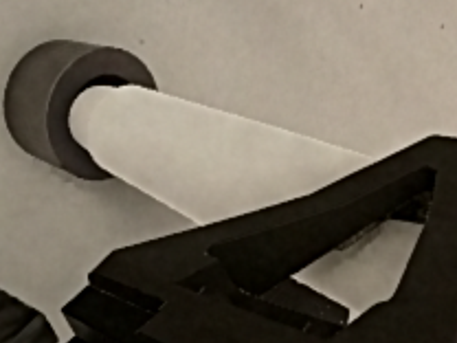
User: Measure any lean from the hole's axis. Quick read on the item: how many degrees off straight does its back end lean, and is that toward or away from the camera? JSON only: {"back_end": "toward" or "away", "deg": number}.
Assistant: {"back_end": "toward", "deg": 4}
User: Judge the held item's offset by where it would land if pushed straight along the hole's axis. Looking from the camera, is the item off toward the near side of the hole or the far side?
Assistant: Near side
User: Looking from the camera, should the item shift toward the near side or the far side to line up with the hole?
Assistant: Far side
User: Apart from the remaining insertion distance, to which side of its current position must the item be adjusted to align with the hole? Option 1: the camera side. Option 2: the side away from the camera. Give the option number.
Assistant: 2
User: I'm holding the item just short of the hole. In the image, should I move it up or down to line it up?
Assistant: up
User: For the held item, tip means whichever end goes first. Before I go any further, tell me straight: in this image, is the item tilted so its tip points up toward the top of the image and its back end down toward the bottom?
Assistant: Yes
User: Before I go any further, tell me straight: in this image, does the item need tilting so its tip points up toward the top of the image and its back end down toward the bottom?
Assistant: No
